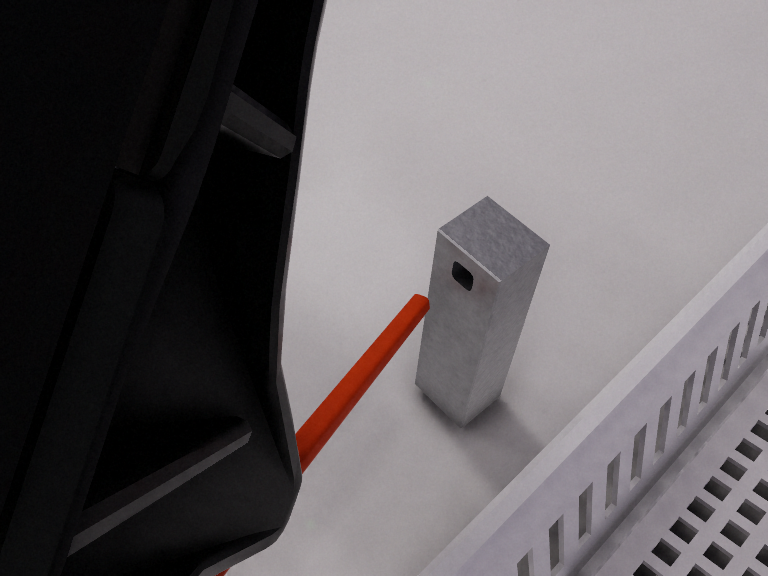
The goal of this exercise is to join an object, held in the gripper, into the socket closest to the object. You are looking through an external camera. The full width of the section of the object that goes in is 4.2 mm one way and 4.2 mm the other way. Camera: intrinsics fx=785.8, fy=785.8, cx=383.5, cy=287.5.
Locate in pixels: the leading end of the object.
(422, 300)
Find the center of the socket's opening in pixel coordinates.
(462, 276)
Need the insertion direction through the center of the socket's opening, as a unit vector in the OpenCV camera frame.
[0.75, -0.51, 0.42]
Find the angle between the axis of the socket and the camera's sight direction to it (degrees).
60
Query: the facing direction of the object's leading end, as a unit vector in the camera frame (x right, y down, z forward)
[0.54, -0.62, 0.57]
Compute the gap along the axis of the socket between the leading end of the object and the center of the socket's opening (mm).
6.1
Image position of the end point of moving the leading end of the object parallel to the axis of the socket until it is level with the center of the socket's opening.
(442, 286)
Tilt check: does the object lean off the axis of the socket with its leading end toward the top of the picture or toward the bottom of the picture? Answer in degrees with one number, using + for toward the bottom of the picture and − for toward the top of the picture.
-12
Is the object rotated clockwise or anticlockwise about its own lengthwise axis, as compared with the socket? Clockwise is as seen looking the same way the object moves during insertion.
Anticlockwise
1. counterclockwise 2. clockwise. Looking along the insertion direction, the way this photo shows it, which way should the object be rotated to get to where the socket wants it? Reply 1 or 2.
2
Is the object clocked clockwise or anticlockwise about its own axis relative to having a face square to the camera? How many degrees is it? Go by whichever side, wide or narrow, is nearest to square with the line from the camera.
30° anticlockwise
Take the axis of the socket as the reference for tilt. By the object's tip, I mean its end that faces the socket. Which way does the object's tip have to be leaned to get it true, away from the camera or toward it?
Toward
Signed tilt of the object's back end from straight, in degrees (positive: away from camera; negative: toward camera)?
-10°
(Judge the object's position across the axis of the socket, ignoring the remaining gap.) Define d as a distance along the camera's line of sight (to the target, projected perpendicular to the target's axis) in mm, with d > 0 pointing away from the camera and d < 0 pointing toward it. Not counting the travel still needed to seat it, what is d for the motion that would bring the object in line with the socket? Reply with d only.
-9.8
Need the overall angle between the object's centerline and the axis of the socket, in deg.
16
